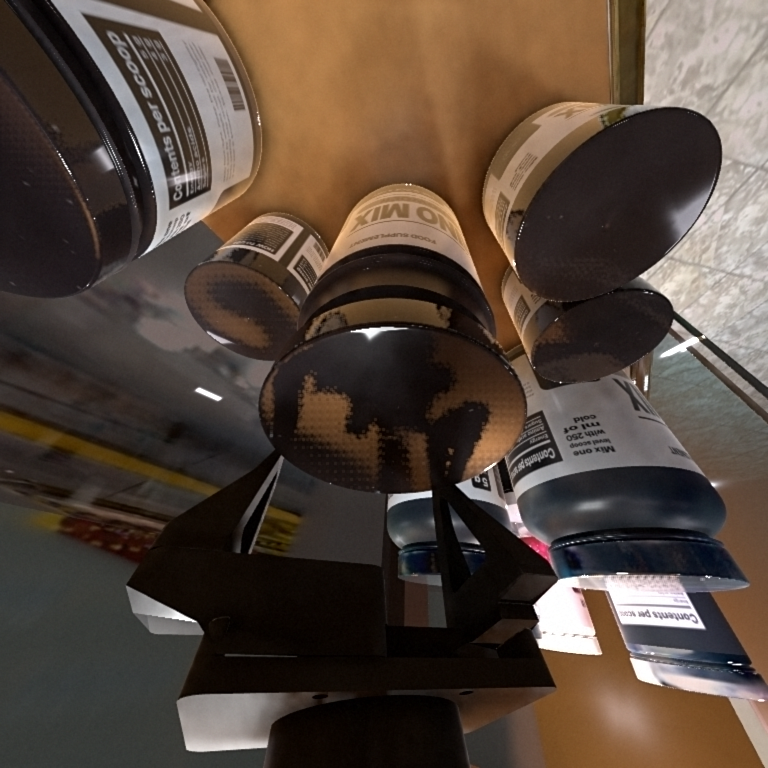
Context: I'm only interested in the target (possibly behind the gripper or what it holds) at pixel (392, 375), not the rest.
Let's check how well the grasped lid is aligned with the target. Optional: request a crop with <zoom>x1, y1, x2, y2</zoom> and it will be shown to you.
<zoom>130, 150, 560, 580</zoom>
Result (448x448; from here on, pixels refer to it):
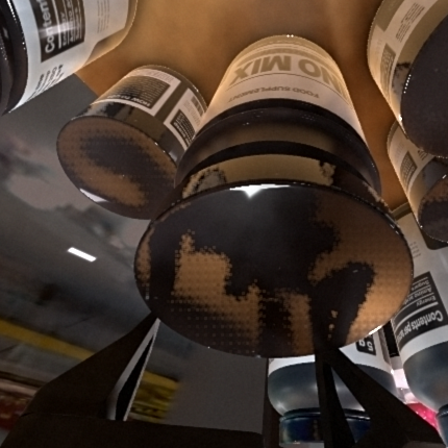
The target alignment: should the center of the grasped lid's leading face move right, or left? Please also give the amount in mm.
0.1 mm left
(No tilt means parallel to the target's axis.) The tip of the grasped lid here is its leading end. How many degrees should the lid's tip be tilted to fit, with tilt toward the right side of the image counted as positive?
2°
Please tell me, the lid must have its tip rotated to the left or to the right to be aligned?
To the right.
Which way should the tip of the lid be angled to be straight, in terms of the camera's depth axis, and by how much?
Toward the camera, 6°
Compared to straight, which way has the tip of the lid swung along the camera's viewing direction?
Away from the camera
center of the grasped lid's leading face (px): (271, 269)
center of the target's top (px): (273, 235)
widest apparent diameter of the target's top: 208 px
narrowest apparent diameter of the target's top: 147 px
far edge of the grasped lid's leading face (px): (268, 330)
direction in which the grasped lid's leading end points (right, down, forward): [0.03, -0.68, 0.74]
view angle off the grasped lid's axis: 48°
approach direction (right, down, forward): [0.07, -0.75, 0.66]
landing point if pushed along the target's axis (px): (273, 235)
